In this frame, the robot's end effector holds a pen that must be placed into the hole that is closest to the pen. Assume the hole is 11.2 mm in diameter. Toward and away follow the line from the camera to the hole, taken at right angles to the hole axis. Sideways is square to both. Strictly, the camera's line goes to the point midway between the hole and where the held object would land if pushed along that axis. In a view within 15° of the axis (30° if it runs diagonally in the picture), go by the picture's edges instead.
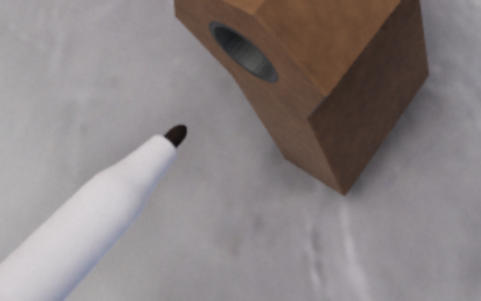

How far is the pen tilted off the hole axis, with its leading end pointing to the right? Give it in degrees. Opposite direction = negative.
3.3
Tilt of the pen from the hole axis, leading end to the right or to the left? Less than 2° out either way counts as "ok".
Right
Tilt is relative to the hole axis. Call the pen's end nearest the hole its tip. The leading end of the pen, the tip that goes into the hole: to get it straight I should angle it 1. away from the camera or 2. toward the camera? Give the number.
2
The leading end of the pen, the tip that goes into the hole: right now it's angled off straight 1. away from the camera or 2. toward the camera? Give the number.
1
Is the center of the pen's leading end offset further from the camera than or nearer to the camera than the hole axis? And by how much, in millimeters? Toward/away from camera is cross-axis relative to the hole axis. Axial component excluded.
Further, 3 mm
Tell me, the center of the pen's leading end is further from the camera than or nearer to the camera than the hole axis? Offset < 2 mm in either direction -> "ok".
Further
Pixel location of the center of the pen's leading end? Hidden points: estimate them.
(185, 126)
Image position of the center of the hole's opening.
(243, 52)
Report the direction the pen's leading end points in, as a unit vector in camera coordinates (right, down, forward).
[0.55, -0.60, 0.58]
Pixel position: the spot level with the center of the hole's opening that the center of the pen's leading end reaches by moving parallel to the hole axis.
(243, 59)
